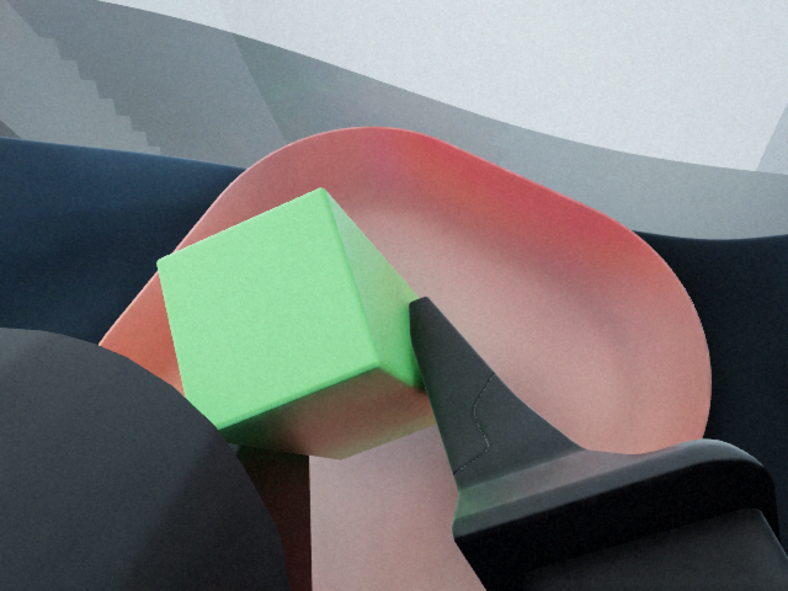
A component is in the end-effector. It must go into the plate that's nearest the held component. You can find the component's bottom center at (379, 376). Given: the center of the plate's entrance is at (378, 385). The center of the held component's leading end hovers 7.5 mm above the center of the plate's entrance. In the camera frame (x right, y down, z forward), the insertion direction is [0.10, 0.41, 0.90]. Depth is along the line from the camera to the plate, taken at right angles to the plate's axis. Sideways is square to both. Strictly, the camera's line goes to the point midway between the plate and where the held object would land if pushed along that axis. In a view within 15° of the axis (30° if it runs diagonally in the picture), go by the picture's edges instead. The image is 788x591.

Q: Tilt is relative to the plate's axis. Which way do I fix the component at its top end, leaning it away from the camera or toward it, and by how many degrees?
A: Away from the camera, 4°
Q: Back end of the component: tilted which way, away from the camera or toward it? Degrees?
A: Toward the camera, 4°
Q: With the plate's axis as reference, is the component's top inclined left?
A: Yes
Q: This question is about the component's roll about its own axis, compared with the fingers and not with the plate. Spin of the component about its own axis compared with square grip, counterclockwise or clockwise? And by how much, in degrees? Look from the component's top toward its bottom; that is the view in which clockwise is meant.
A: Counterclockwise, 2°
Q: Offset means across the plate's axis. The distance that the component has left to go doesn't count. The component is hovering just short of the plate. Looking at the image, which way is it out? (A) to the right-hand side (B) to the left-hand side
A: A
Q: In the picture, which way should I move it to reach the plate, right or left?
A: left
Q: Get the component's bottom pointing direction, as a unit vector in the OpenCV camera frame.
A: [0.27, 0.27, 0.93]
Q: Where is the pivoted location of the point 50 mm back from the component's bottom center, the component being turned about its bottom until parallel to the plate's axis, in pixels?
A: (341, 277)
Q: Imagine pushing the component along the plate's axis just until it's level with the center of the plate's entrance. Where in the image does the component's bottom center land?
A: (383, 386)
